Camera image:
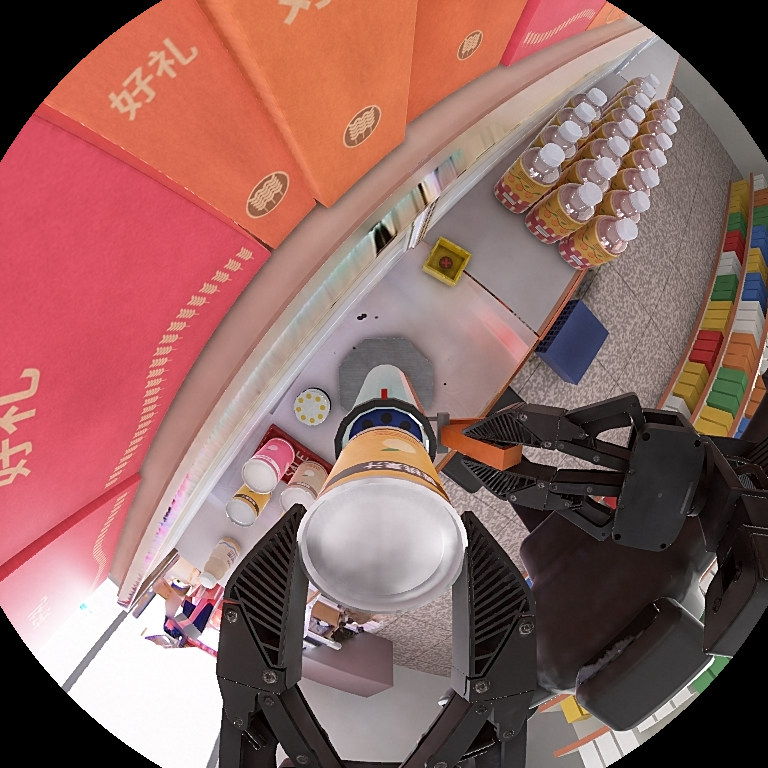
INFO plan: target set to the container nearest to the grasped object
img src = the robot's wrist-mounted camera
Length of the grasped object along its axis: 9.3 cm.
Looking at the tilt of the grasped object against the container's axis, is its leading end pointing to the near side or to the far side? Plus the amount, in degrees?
7° to the far side
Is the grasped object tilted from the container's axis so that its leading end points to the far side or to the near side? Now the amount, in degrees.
7° to the far side
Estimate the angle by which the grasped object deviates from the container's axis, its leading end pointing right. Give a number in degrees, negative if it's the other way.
0
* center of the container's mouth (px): [385, 449]
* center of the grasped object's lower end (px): [384, 472]
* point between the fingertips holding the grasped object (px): [383, 508]
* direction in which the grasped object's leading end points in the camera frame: [0.01, -0.05, 1.00]
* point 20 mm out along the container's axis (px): [385, 459]
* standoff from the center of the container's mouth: 39.7 mm
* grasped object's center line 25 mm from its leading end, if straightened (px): [384, 491]
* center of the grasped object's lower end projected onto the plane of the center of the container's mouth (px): [384, 449]
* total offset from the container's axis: 0.7 mm
